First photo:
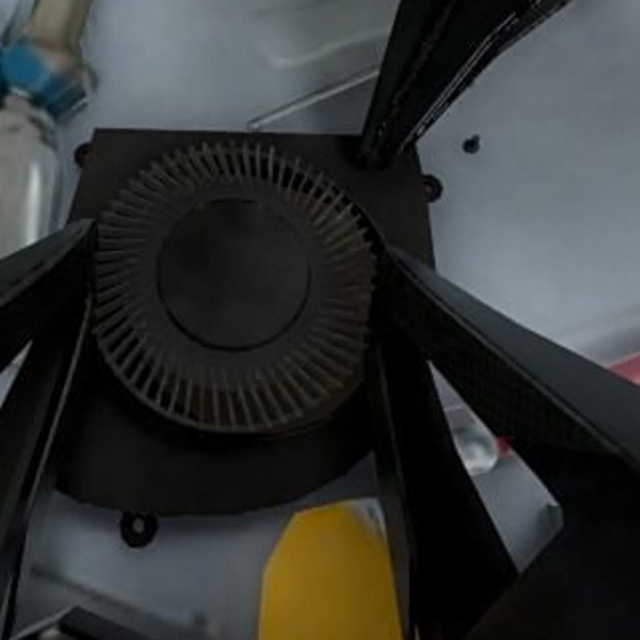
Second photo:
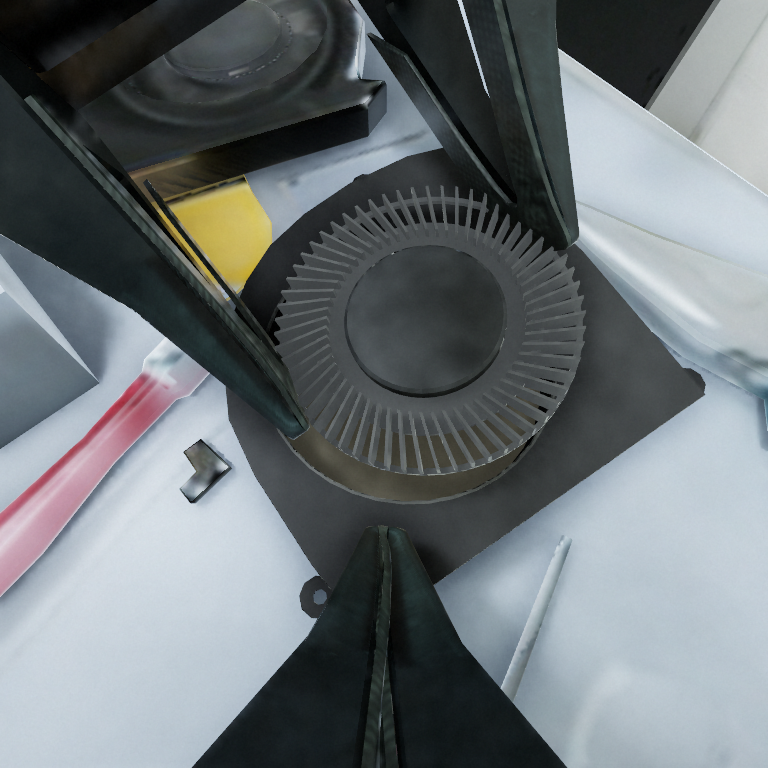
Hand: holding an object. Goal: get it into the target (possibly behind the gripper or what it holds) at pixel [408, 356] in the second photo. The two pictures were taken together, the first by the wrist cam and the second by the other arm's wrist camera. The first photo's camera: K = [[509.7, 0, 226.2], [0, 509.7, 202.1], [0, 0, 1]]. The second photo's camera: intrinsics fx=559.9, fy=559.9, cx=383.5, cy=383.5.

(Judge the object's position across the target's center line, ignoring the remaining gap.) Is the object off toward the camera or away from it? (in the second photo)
away
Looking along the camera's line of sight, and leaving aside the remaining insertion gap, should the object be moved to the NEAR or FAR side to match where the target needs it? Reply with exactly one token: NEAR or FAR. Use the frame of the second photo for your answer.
NEAR
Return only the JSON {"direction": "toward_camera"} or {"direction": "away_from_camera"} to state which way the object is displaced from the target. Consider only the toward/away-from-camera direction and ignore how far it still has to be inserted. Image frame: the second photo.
{"direction": "away_from_camera"}
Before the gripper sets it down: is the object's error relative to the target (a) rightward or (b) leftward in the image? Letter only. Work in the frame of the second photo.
a
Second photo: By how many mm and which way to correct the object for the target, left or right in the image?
2.8 mm left
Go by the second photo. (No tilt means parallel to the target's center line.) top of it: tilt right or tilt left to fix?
right
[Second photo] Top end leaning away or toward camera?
toward
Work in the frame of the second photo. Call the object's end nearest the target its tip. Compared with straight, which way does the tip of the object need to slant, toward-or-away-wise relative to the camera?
Toward the camera
